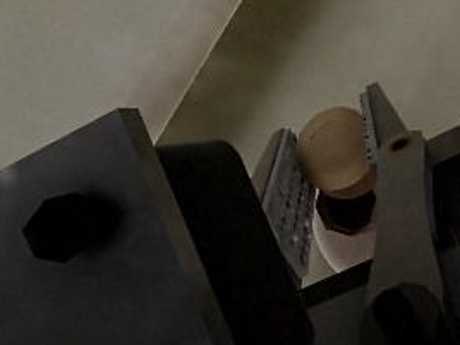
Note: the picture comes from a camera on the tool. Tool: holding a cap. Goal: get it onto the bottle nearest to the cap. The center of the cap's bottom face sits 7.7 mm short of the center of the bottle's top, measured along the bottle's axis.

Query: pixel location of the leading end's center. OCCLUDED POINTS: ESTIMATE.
[348, 158]
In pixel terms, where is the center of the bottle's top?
[344, 202]
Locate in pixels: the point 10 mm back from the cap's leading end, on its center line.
[338, 150]
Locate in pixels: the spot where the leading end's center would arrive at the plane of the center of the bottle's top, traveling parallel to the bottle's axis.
[354, 161]
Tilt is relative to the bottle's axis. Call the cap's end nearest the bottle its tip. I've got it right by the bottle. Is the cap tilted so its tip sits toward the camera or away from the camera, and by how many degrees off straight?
Tip toward the camera, 5°
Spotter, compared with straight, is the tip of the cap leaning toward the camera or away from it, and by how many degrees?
Toward the camera, 5°
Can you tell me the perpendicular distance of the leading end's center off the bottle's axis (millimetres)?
15.2
